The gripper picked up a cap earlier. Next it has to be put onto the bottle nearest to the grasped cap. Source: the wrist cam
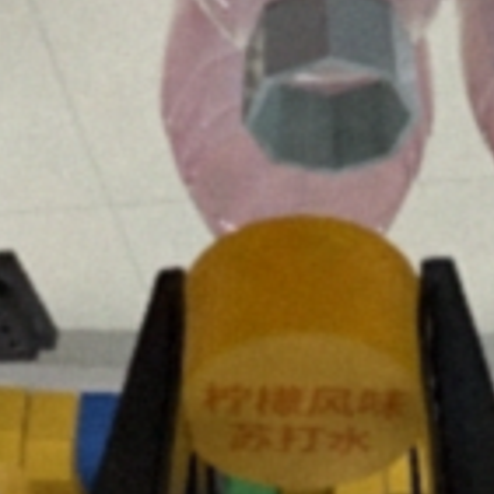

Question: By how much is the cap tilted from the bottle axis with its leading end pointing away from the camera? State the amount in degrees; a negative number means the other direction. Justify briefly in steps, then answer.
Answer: If it were straight, the cap would be seen about 58° from end-on
It's seen about 45° from end-on
Its tail end leans 58 - 45 = 13° toward the camera, so its leading end points away from the camera
Answer: 13
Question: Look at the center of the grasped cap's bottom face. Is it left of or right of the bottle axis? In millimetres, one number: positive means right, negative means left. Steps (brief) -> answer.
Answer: Leading end at (301, 307), bottle at (332, 120)
Gap along the axis ≈ 29.9 mm
Pushed straight on, it lands at (298, 131)
Its miss has a component of 33.9 px left
Scale that way ≈ 6.9 px/mm
Offset = 33.9 / 6.9 = 4.9 mm
Answer: -4.9
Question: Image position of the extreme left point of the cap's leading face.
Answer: (180, 310)
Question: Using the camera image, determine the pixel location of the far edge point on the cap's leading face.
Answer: (304, 386)
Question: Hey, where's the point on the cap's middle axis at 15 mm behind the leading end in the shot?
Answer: (302, 396)
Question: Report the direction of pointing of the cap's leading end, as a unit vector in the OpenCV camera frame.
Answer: [0.00, -0.65, 0.76]
